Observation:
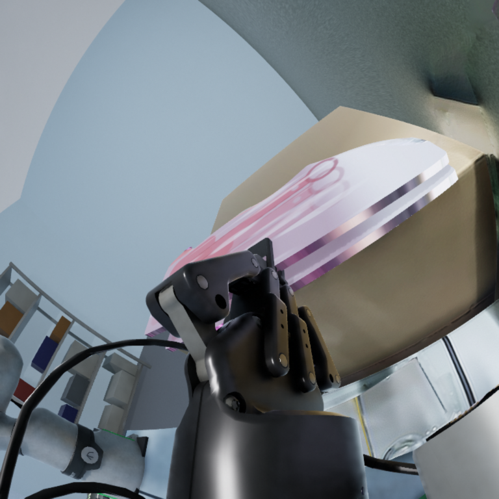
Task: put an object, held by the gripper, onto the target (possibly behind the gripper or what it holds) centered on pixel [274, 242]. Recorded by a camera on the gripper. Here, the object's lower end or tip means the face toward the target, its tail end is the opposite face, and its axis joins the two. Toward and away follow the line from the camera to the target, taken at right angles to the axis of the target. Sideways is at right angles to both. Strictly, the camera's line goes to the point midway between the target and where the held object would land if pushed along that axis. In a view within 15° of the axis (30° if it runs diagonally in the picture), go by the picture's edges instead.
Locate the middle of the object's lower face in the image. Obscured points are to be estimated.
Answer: (262,232)

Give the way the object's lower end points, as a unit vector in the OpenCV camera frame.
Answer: [0.64, 0.62, 0.46]

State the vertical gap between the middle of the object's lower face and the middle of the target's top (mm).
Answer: 15.5 mm

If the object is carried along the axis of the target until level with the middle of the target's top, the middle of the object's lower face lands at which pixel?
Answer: (273,243)

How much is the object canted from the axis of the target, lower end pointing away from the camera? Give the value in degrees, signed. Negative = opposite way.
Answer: 4
